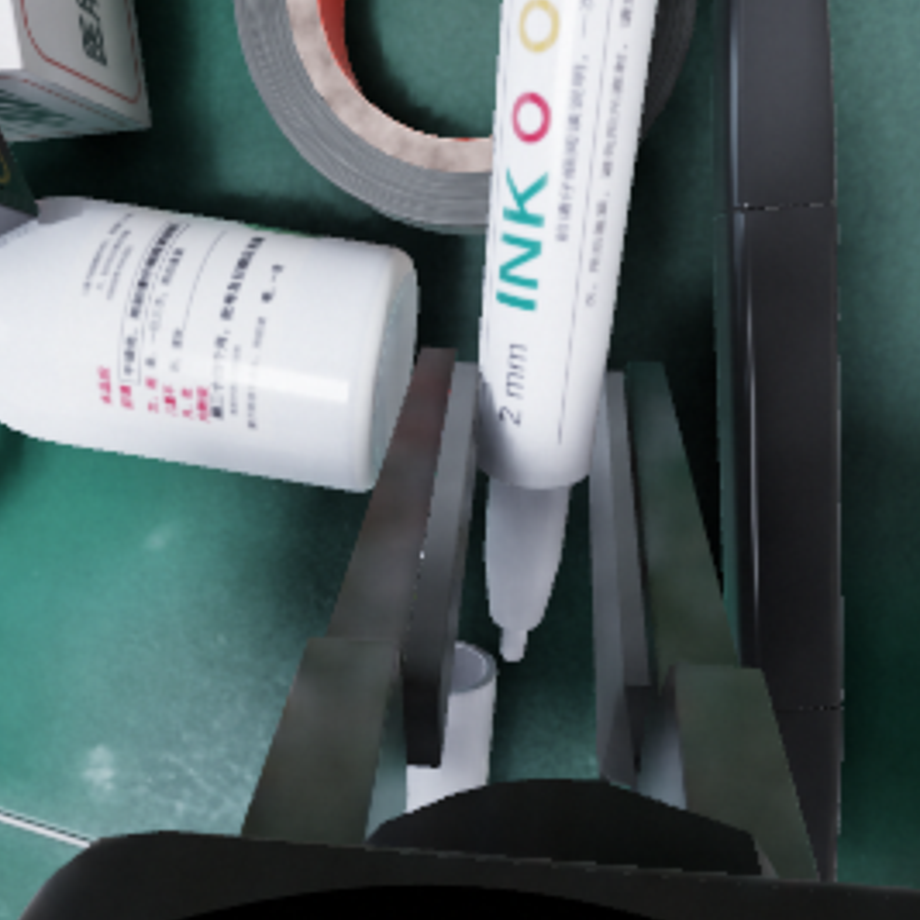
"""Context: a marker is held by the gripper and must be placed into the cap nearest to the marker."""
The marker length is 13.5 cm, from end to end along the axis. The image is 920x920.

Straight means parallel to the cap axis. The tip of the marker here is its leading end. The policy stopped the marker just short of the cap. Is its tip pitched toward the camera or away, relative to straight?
Its tip is pitched away from the camera.
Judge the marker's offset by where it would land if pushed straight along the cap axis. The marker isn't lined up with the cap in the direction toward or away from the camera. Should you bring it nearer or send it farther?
Farther
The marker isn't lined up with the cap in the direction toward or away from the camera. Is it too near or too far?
Too near
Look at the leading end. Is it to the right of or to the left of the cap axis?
right
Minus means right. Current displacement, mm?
-9.1 mm
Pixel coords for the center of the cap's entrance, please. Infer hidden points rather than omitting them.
(450, 665)
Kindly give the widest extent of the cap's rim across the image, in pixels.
72 px
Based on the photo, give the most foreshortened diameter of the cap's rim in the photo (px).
41 px
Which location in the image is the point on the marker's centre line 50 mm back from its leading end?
(546, 324)
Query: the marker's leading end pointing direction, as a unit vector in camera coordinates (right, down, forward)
[-0.07, 0.89, 0.45]
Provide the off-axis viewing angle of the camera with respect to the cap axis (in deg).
56°
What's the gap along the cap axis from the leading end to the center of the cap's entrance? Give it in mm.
8.4 mm
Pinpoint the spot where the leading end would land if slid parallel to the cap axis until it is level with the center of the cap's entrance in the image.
(507, 709)
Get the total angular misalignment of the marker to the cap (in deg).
9°
